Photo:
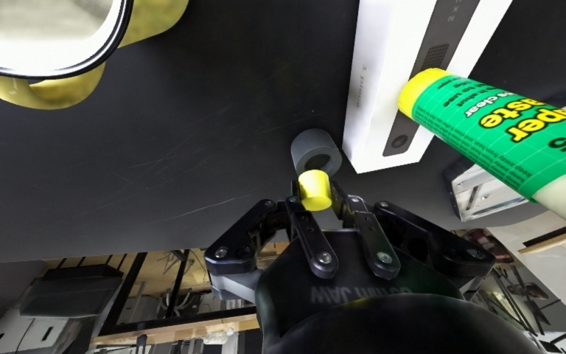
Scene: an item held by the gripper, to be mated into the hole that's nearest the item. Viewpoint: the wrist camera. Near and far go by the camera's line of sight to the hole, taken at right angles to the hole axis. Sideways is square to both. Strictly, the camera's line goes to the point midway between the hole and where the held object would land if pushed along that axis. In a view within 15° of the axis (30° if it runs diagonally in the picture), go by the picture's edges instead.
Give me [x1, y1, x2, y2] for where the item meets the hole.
[270, 140, 370, 240]
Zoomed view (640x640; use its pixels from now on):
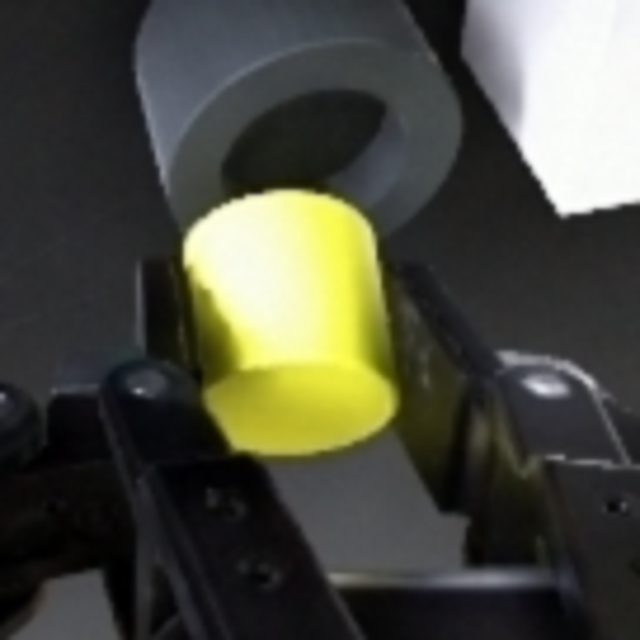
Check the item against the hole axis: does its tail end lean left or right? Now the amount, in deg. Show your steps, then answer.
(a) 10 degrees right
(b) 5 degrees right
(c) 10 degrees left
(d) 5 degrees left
Leading end at (277, 250)
20 mm back along its center line: (289, 358)
If it were straight, that would be at (310, 346)
The difference has a component of 24.0 px left
At about 6.74 px/mm, that's 24.0 / 6.74 = 3.6 mm
Its tail end leans asin(3.6 / 20) = 10° that way, so its leading end points right
So: c
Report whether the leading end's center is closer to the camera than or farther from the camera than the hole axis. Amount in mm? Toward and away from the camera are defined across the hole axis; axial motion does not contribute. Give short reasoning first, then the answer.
Leading end at (277, 250), hole at (314, 166)
Gap along the axis ≈ 10.6 mm
Pushed straight in, it lands at (261, 205)
Its miss has a component of 17.7 px farther from the camera
Scale that way ≈ 4.18 px/mm
Offset = 17.7 / 4.18 = 4.2 mm
So: farther, 4.2 mm
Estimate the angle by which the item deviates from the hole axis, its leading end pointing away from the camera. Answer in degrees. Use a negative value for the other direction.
-4
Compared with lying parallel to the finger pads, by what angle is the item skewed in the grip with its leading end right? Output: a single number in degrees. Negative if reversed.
+1
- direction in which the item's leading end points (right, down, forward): [0.02, -0.80, 0.60]
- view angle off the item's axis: 55 degrees
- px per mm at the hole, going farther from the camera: 4.3
